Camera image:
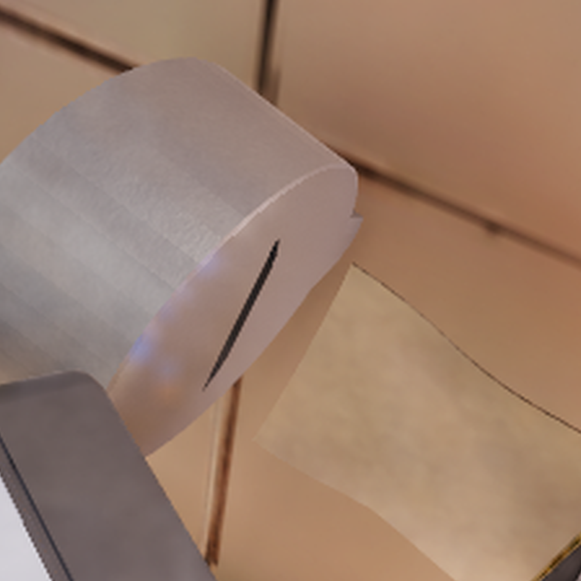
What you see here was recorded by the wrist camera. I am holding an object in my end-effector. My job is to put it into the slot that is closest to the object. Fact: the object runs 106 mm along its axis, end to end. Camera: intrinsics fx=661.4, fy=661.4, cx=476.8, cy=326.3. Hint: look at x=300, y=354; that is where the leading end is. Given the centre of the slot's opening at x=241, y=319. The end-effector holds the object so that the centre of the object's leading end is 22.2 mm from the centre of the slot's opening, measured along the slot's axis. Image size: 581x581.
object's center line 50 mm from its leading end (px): x=488, y=495
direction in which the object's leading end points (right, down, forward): [-0.80, -0.60, -0.04]
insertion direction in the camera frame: [-0.79, -0.61, -0.03]
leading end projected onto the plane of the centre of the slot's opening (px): x=215, y=290
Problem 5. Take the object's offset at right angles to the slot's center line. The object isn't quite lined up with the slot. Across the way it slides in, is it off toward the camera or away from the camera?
toward
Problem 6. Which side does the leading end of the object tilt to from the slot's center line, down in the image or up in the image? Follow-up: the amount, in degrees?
0°
